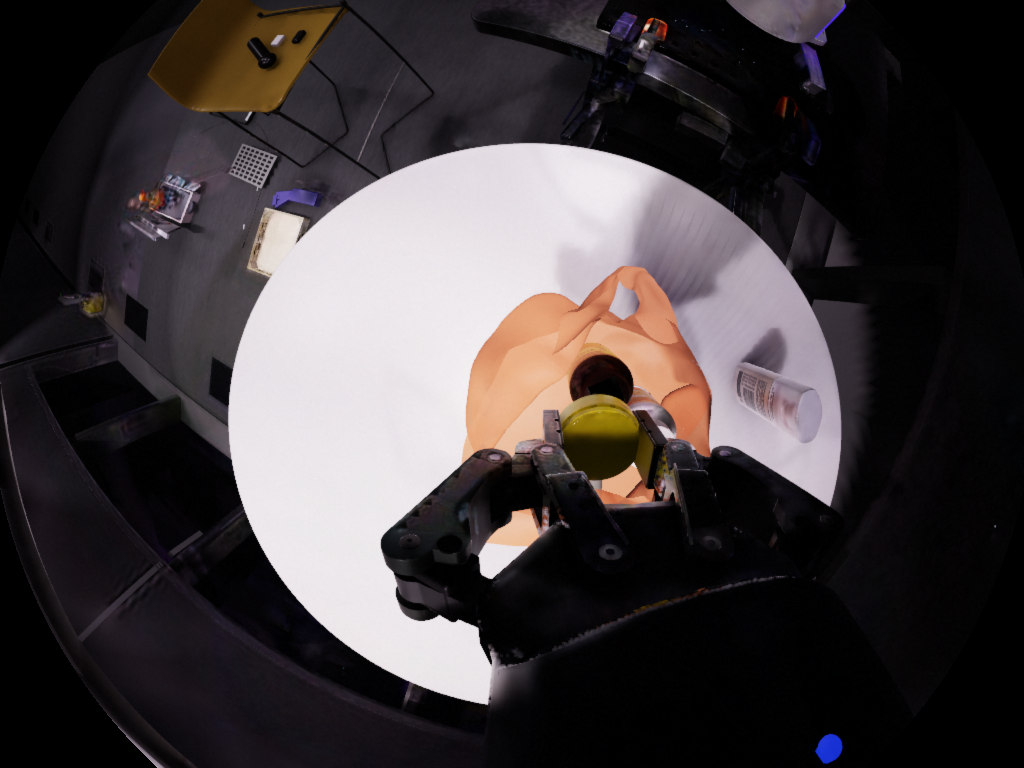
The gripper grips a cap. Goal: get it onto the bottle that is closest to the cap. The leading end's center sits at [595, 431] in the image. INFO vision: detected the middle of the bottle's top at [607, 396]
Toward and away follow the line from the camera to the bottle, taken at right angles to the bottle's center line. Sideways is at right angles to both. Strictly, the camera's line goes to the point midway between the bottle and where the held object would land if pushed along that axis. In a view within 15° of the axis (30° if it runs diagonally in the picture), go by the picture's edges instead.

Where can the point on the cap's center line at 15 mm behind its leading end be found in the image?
[600, 449]
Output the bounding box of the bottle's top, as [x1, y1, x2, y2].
[584, 373, 629, 417]
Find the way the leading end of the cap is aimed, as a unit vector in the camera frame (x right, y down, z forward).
[0.05, -0.43, 0.90]
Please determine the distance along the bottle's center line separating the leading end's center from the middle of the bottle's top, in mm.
76.8 mm
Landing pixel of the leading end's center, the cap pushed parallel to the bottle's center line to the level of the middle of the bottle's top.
[582, 391]
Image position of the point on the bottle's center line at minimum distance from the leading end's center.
[629, 437]
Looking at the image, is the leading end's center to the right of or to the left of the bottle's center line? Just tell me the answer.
Left
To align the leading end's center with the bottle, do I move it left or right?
Right
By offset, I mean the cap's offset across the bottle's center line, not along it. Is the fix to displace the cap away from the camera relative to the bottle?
Yes
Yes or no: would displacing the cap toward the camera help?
No
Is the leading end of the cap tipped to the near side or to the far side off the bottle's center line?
Near side
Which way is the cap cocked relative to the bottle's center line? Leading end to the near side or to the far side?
Near side
